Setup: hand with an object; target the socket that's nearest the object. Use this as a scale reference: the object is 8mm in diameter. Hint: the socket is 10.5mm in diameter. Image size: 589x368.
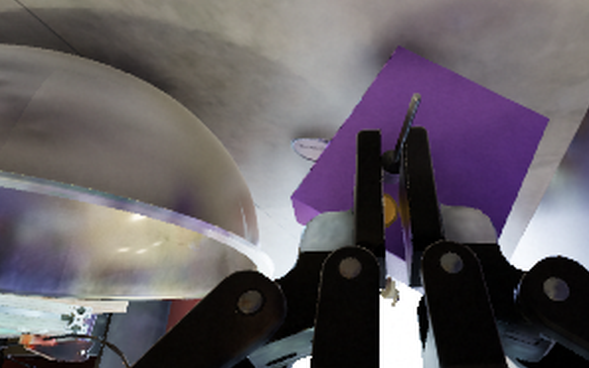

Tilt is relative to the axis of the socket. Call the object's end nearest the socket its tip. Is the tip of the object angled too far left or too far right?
Too far left

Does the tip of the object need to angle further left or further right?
Further right

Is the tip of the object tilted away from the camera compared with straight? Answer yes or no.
no

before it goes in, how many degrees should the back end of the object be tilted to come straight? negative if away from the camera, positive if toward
+2°

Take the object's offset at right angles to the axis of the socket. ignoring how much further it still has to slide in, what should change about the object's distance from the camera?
make it closer

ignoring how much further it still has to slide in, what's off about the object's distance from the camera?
it's too far

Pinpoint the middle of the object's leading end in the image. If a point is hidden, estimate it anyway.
(389, 174)

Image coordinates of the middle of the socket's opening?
(379, 209)

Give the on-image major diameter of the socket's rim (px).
32 px

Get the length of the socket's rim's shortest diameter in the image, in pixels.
30 px

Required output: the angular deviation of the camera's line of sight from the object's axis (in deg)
29°

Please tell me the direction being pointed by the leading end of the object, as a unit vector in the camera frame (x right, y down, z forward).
[-0.13, 0.48, 0.87]

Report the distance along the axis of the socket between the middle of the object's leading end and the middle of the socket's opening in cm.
1.75 cm

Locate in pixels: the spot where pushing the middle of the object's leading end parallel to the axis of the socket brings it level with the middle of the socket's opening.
(383, 196)
